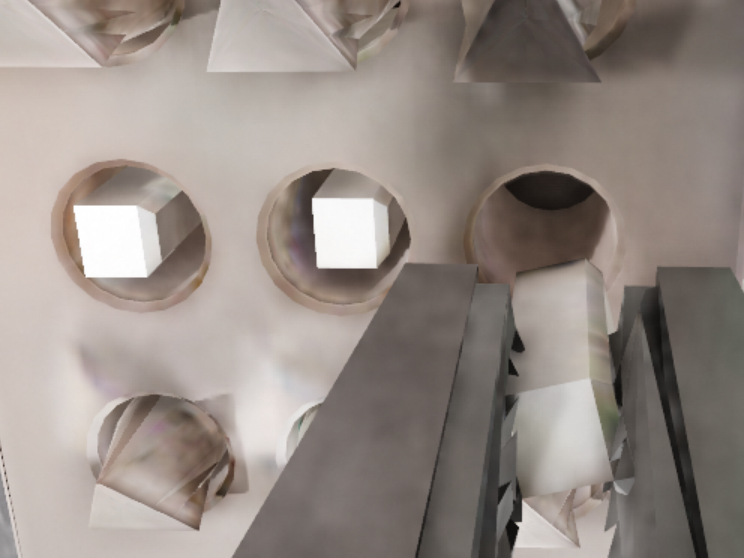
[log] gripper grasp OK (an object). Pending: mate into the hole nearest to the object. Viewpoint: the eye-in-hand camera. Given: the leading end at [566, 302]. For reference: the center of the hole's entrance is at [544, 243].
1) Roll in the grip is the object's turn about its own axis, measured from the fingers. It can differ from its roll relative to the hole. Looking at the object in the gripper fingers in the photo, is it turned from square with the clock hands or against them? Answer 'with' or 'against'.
against
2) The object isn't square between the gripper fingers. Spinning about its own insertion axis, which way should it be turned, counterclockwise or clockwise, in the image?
clockwise
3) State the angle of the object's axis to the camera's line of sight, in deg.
18
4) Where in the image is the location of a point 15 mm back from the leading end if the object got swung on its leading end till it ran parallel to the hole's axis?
[565, 394]
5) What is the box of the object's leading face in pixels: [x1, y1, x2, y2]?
[516, 254, 616, 349]
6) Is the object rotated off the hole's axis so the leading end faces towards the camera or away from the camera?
away
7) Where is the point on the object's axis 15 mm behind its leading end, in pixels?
[565, 378]
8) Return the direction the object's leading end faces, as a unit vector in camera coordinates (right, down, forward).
[0.03, -0.33, 0.94]
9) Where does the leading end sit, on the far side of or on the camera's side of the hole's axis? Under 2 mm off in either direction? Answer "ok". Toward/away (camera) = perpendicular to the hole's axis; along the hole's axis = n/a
ok
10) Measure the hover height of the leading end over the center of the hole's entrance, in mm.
12
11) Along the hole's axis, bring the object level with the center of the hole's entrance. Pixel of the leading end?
[567, 248]
